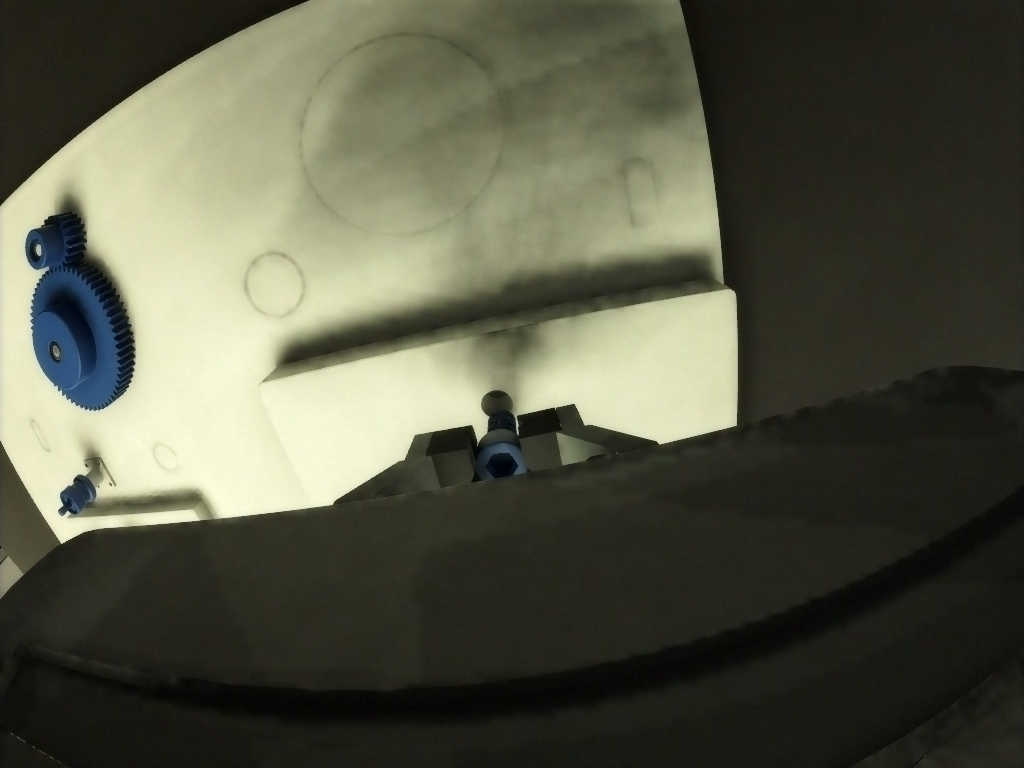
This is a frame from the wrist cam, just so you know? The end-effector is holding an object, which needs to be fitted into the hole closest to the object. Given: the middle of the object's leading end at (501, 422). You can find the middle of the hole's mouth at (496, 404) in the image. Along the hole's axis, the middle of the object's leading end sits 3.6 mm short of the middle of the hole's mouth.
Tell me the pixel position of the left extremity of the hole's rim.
(481, 404)
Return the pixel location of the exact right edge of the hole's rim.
(512, 405)
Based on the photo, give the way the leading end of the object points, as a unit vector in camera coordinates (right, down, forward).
[-0.01, -0.30, 0.95]
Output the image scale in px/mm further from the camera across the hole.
3.0
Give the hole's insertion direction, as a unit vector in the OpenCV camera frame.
[-0.01, -0.42, 0.91]
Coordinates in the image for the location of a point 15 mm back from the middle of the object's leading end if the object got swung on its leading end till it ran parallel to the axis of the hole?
(501, 449)
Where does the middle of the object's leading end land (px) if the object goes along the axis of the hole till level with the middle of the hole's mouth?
(502, 416)
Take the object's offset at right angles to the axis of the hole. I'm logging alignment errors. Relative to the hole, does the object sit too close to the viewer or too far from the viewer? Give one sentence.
It sits too far from the viewer.
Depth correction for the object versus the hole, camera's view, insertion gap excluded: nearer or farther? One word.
nearer
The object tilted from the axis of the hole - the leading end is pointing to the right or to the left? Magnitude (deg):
0°
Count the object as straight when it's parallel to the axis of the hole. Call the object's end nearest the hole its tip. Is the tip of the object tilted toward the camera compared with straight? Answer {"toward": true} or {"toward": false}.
{"toward": false}
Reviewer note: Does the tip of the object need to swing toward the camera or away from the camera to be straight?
The tip needs to swing 7° toward the camera.
